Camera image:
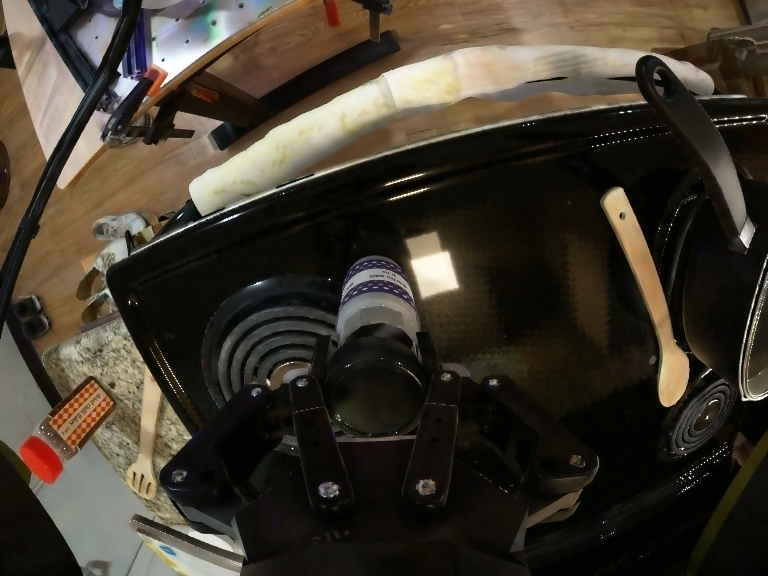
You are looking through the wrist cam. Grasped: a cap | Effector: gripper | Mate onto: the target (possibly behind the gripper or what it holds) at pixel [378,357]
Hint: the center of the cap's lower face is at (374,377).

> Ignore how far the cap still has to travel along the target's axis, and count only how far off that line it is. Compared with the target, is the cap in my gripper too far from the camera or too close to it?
It's too far from the camera.
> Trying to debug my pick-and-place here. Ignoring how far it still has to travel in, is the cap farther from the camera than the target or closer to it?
Farther
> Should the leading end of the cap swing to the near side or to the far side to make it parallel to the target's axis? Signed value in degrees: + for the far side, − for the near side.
-1
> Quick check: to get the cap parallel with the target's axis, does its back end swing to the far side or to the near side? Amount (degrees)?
far side, 1 deg
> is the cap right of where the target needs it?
no
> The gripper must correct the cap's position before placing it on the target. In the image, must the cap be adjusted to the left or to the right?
To the right
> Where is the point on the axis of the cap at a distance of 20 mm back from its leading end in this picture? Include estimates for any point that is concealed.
(375,402)
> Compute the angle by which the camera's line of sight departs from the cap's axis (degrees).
32 deg
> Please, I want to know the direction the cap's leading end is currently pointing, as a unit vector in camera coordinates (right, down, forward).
[-0.04, -0.31, 0.95]
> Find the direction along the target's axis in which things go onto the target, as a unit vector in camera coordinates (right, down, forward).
[-0.04, -0.33, 0.94]
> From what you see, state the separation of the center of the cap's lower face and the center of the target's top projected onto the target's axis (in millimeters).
4.5 mm
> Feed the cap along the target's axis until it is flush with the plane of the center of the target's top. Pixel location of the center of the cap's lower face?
(374,372)
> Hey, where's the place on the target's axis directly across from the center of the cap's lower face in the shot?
(378,362)
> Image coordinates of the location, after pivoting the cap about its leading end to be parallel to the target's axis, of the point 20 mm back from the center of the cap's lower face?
(374,403)
